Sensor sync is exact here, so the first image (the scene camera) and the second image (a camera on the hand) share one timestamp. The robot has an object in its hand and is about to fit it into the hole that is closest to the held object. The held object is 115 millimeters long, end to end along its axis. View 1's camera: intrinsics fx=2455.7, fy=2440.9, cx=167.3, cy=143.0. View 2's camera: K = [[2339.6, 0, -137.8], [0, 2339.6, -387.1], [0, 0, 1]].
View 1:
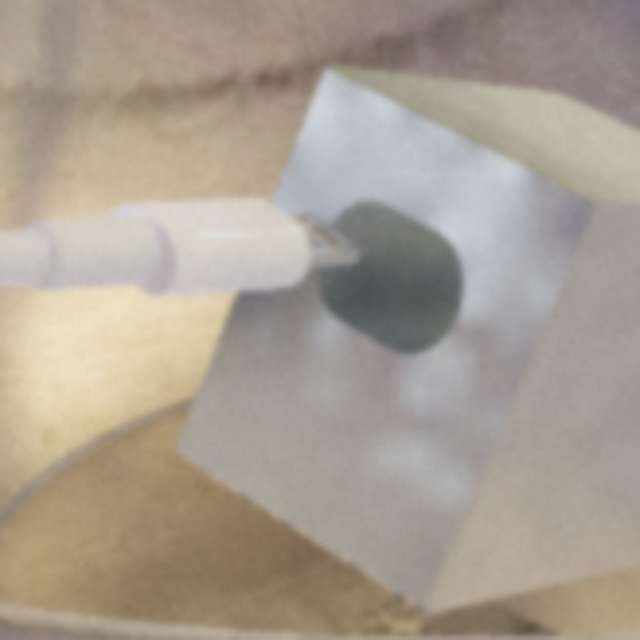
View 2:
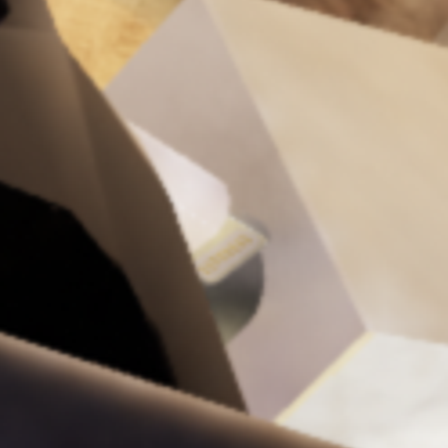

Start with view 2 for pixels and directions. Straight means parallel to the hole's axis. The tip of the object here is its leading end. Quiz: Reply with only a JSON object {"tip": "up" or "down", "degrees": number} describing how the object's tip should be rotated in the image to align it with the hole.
{"tip": "up", "degrees": 15}
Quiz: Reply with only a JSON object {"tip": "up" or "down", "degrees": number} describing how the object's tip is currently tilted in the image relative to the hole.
{"tip": "down", "degrees": 15}
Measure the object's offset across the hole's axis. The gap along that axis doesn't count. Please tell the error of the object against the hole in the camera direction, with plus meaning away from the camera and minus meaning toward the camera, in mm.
-4.2 mm
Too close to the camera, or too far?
Too close.
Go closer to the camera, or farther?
Farther.
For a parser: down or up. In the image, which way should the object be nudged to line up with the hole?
down
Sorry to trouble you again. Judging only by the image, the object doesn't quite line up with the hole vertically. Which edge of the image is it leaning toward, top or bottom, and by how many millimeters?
Top, 2.8 mm
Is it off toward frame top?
Yes
